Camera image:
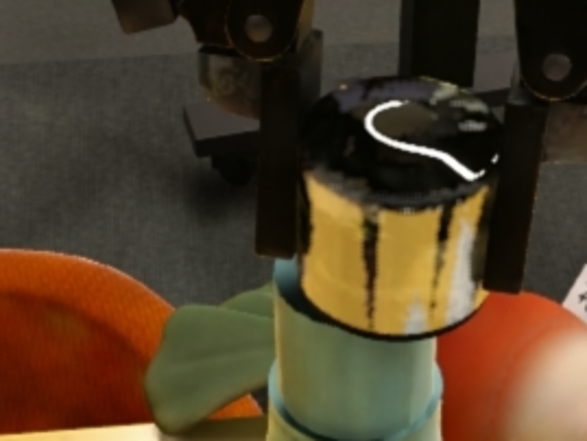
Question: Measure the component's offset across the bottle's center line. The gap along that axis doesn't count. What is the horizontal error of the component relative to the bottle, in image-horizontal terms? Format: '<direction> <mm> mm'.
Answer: right 7 mm

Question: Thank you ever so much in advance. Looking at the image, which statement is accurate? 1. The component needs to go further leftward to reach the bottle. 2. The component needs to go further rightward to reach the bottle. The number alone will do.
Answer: 1

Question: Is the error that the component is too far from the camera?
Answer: No

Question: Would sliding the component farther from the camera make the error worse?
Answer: No

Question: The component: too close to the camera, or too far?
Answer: Too close
